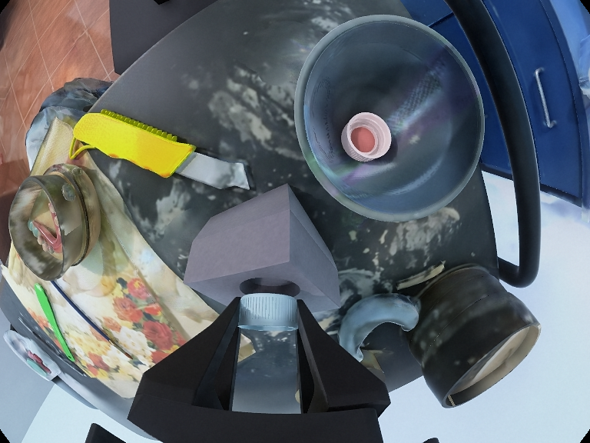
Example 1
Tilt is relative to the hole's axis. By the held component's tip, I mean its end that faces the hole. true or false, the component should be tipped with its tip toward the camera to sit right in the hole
false
